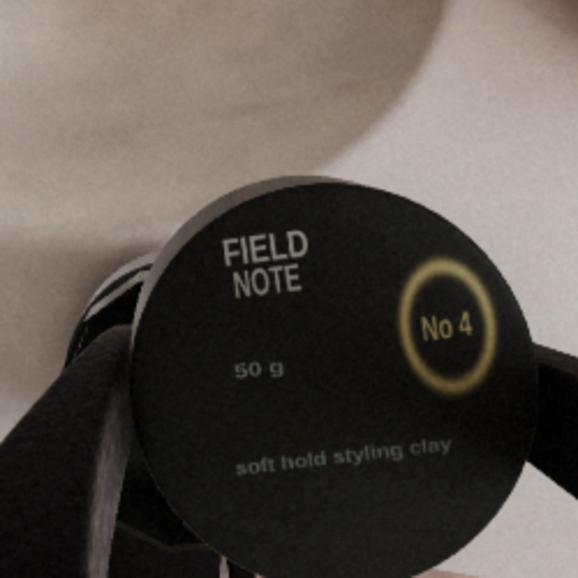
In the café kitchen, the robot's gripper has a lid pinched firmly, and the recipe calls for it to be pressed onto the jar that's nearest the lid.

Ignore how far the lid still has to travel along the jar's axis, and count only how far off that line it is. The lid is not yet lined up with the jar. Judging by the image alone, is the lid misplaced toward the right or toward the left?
Toward the right

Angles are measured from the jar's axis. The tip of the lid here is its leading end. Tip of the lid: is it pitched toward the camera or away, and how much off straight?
Toward, 4.5°

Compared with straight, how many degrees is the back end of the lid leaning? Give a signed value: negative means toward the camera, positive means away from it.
+4.5°

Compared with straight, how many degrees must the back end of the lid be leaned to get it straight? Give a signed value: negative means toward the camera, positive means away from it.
-4.5°

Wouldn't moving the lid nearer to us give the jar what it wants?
No

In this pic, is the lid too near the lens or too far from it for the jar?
Too near
